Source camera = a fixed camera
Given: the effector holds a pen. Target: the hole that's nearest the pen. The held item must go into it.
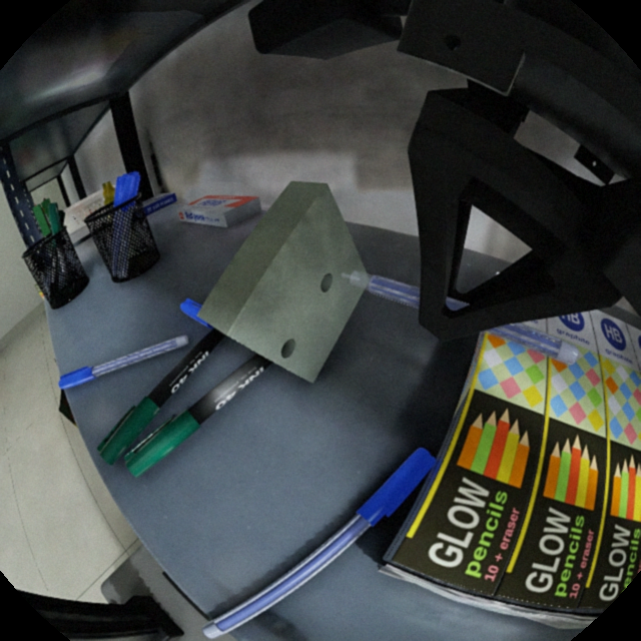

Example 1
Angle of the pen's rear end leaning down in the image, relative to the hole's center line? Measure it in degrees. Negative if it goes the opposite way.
-1

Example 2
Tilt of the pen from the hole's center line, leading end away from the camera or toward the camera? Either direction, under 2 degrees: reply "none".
away
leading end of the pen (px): (341, 274)
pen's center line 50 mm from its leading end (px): (436, 304)
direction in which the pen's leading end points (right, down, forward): [-0.76, -0.32, 0.56]
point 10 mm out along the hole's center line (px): (343, 288)
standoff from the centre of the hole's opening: 6.9 mm
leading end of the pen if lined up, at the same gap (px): (337, 286)
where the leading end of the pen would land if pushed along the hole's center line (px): (330, 270)
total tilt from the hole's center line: 4 degrees
